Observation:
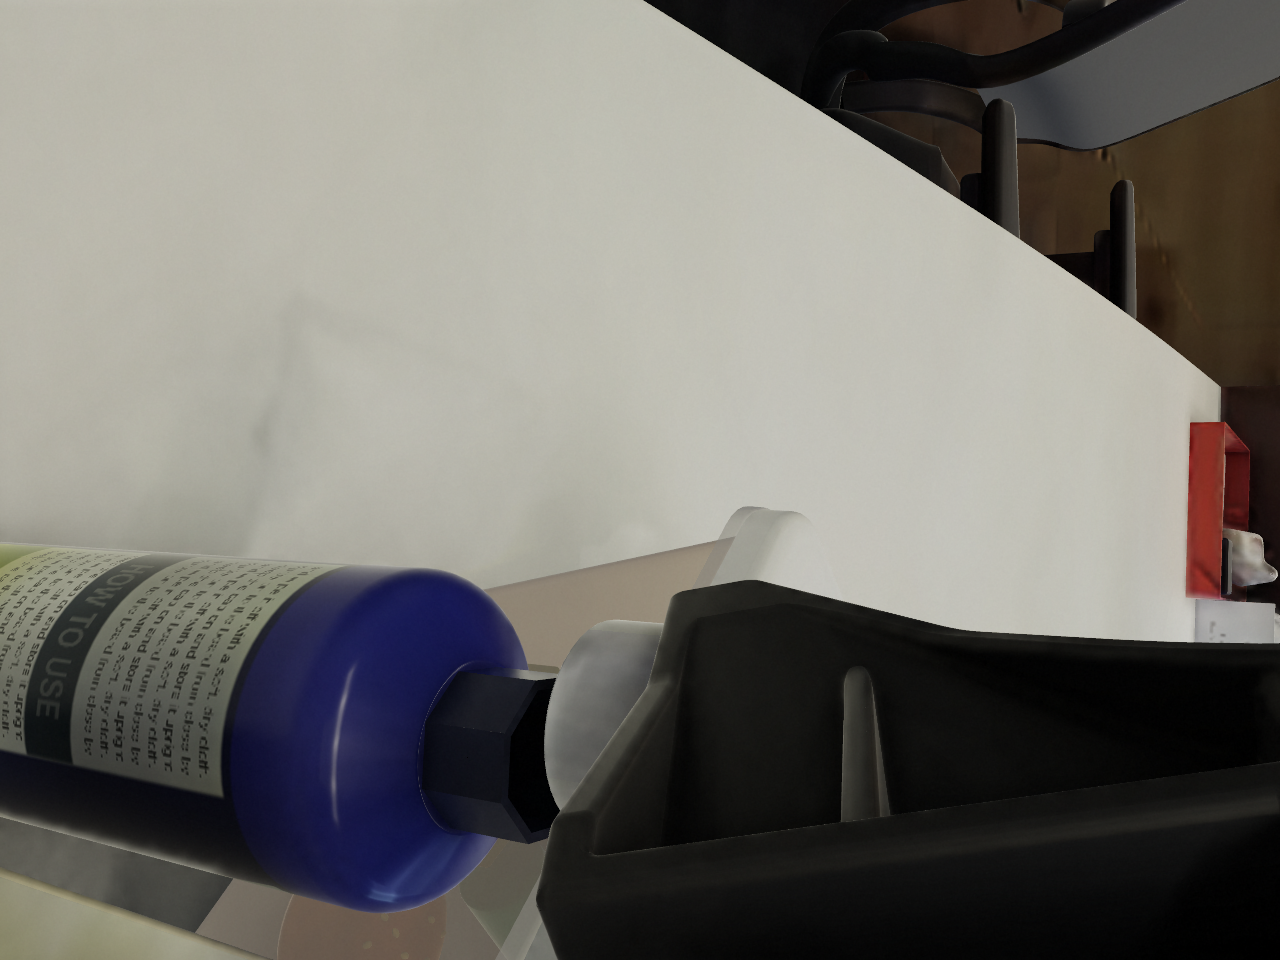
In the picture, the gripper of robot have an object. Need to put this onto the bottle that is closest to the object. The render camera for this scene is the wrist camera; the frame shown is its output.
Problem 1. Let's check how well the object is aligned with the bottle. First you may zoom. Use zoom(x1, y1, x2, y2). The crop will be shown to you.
zoom(360, 520, 730, 890)
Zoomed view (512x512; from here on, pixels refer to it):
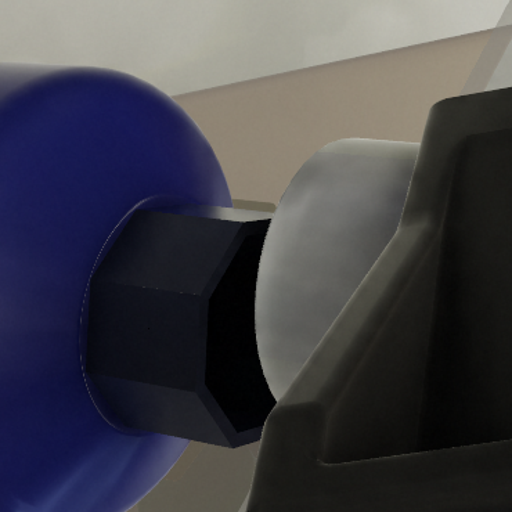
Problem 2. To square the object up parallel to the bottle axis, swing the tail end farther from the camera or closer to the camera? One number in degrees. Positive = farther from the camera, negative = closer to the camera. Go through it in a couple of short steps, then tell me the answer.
If it were straight, the object would be seen about 57° from end-on
It's seen about 58° from end-on
Its tail end leans 58 - 57 = 1° farther from the camera, so its leading end points closer to the camera
Answer: -1
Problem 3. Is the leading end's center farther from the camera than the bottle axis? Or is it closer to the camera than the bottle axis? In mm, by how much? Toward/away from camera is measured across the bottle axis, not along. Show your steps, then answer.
Leading end at [336, 280], bottle at [265, 330]
Gap along the axis ≈ 5.4 mm
Pushed straight on, it lands at [292, 274]
Its miss has a component of 18.6 px farther from the camera
Scale that way ≈ 5.55 px/mm
Offset = 18.6 / 5.55 = 3.4 mm
Answer: farther, 3.4 mm
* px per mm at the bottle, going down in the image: 10.2
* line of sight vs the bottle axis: 55 deg
